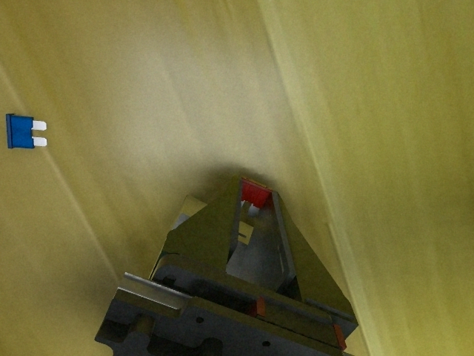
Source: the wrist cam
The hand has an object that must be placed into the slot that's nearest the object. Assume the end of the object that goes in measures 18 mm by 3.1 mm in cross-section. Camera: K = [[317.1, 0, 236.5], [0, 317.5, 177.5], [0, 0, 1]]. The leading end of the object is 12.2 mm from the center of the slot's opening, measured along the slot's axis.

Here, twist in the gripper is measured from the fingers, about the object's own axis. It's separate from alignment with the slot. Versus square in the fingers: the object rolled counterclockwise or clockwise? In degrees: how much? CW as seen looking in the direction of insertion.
clockwise, 3°
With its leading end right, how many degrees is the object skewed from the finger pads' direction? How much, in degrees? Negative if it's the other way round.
+2
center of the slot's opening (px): (232, 230)
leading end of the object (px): (242, 213)
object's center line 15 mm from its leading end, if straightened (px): (256, 191)
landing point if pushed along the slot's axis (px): (232, 231)
